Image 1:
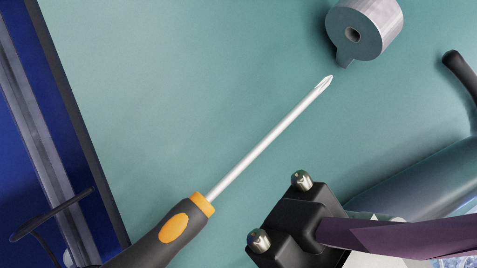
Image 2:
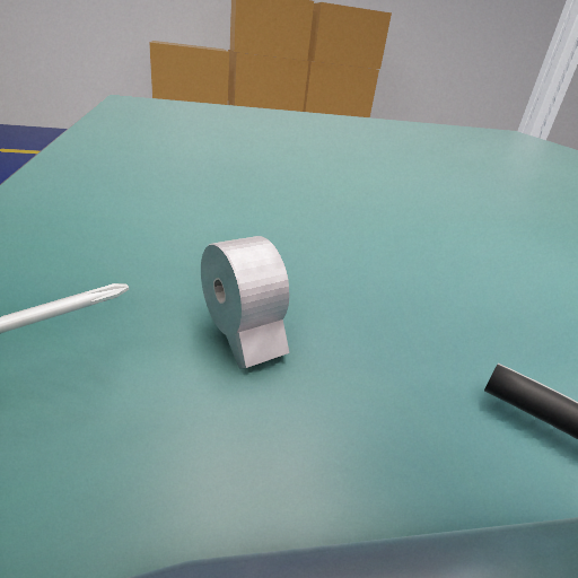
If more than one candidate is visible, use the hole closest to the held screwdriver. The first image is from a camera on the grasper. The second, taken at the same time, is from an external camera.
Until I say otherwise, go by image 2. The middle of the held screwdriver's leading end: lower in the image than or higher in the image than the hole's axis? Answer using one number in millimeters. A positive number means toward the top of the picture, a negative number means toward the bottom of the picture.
7.4

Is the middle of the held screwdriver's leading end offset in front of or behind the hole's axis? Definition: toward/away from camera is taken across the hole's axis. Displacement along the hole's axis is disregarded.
in front

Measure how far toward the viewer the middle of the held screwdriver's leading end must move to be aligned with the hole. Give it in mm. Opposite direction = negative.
-6.3

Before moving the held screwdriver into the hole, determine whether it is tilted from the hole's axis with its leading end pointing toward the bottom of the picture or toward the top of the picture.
up

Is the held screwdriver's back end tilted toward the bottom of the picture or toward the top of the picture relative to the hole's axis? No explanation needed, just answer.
down

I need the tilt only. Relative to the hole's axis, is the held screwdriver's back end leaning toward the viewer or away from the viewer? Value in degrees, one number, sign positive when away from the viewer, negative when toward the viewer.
3.5

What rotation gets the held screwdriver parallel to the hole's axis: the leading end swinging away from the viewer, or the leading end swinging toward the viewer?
away
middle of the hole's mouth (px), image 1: (352, 34)
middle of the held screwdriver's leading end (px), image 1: (331, 75)
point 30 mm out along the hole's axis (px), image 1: (316, 73)
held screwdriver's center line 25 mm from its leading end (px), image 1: (294, 112)
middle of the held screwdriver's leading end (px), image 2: (128, 286)
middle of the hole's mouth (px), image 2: (219, 290)
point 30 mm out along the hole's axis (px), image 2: (131, 311)
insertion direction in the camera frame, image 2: [0.83, -0.21, 0.52]
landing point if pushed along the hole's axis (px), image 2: (221, 268)
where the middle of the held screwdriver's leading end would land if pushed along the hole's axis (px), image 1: (368, 34)

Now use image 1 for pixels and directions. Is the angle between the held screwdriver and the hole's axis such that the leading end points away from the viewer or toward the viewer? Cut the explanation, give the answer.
toward

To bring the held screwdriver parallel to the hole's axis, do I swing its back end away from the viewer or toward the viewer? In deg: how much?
toward, 6.1°

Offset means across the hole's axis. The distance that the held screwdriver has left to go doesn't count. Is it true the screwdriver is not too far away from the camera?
Yes
